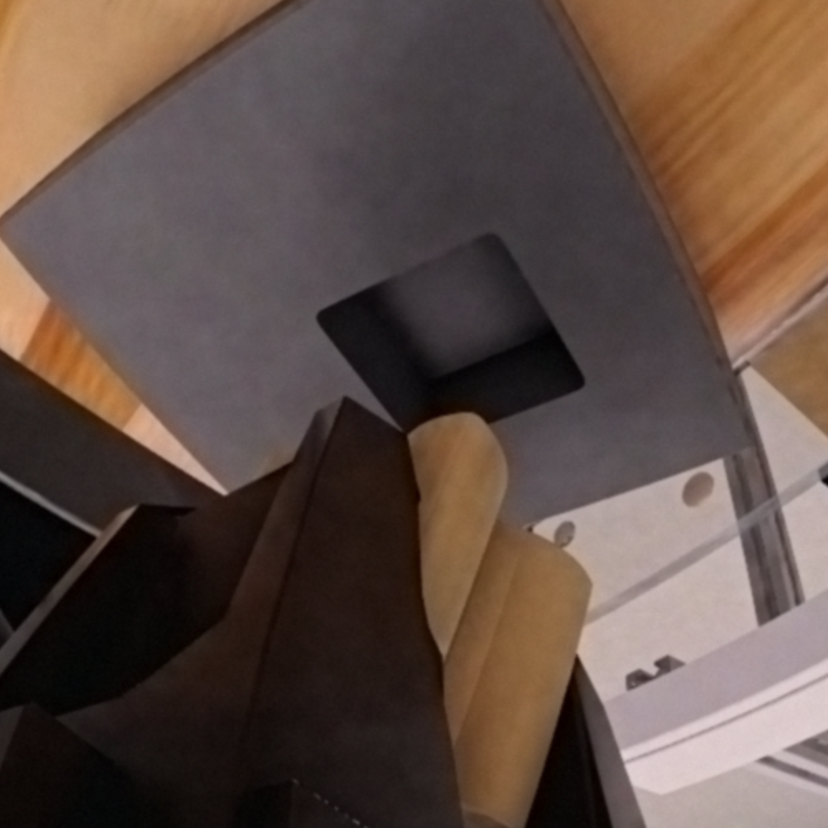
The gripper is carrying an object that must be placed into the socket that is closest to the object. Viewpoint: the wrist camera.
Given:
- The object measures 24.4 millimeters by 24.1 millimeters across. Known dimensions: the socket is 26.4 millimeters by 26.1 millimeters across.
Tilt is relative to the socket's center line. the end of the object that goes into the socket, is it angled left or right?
right
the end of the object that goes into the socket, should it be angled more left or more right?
left
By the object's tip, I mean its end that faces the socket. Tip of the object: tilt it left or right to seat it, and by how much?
Left by 12°
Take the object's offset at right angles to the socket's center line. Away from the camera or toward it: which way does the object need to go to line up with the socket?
away
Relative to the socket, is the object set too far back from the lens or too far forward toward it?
Too far forward toward the lens, 4.0 mm.
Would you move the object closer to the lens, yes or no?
No
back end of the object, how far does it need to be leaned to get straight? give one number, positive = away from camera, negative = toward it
-4°
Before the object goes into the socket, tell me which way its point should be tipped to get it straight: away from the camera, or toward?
Away
